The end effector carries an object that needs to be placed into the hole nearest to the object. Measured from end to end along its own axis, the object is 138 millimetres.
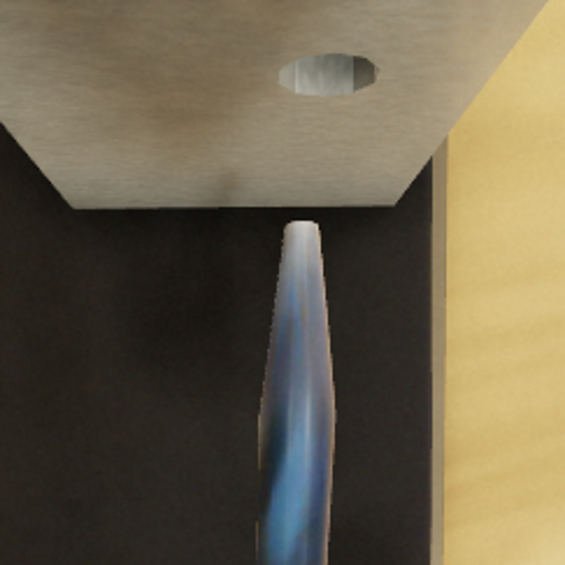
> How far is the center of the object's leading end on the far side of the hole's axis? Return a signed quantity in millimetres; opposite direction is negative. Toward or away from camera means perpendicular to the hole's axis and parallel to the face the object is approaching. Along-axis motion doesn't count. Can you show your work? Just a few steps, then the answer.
Leading end at (301,226), hole at (328,76)
Gap along the axis ≈ 12.8 mm
Pushed straight in, it lands at (301,77)
Its miss has a component of 0.3 px away from the camera
Scale that way ≈ 3.96 px/mm
Offset = 0.3 / 3.96 = 0.1 mm
Final answer: 0.1

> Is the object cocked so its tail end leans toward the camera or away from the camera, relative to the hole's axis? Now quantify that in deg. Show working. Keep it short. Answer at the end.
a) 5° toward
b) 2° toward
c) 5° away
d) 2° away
If it were straight, the object would be seen about 79° from end-on
It's seen about 74° from end-on
Its tail end leans 79 - 74 = 5° toward the camera, so its leading end points away from the camera
Final answer: a
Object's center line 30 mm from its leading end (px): (298,503)
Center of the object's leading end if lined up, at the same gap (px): (326,225)
